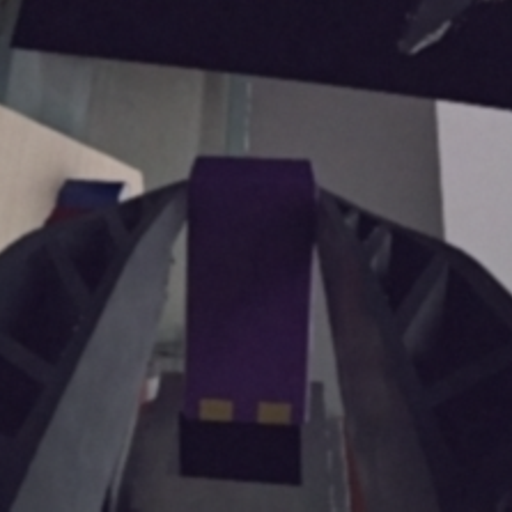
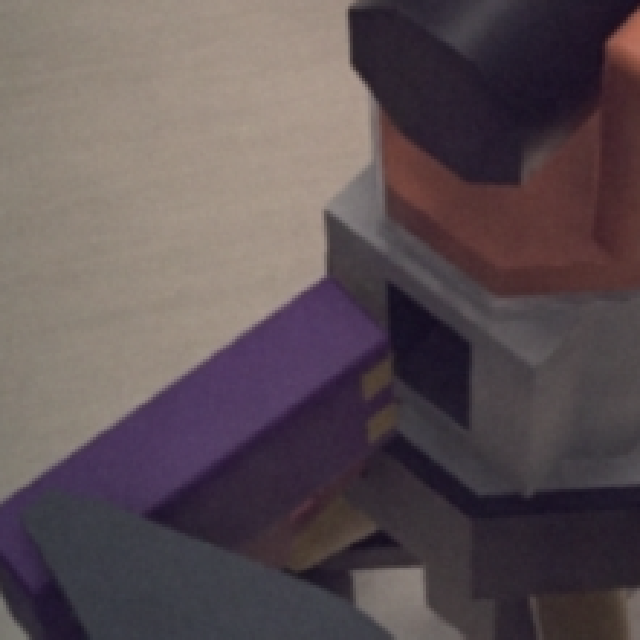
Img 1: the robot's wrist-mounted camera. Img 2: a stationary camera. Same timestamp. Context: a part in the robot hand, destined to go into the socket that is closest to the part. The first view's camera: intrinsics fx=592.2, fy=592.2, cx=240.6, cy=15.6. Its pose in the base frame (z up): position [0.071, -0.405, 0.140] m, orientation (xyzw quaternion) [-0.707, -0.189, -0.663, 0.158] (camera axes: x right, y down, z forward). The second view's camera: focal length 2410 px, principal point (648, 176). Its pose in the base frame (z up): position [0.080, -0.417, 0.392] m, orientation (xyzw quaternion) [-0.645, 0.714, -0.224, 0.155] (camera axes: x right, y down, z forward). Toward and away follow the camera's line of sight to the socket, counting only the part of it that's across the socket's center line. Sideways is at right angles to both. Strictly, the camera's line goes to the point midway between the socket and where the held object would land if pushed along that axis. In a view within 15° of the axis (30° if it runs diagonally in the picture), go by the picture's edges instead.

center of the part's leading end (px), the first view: (245, 401)
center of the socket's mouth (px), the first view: (236, 445)
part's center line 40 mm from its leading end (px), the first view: (251, 211)
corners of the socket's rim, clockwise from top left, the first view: (177, 409), (301, 418), (302, 487), (164, 476)
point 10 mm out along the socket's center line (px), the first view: (236, 405)
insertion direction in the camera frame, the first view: [-0.01, 0.96, 0.28]
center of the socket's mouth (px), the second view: (428, 359)
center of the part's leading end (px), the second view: (367, 353)
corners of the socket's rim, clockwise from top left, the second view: (383, 275), (472, 342), (471, 437), (389, 374)
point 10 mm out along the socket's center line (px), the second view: (372, 417)
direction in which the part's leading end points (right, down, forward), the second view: [0.74, -0.54, 0.40]
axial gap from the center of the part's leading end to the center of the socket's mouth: 0.0047 m
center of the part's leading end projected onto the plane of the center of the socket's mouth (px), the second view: (393, 326)
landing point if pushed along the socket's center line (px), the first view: (245, 419)
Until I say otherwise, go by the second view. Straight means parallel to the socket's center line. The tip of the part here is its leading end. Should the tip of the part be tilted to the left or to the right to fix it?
The tip should be tilted to the left.
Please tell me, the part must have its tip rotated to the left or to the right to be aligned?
To the left.
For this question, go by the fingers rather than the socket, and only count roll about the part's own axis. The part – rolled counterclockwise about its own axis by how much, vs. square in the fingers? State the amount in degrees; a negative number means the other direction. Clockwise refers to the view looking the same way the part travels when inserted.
+1
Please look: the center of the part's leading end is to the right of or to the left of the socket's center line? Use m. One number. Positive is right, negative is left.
-0.0057
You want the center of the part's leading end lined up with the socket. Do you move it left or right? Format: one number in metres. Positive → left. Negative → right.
-0.0057
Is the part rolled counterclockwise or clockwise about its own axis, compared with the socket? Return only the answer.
counterclockwise
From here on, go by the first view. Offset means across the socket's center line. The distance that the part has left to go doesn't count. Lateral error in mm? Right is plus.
1.8 mm
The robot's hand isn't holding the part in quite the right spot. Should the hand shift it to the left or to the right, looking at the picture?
It should shift it to the left.
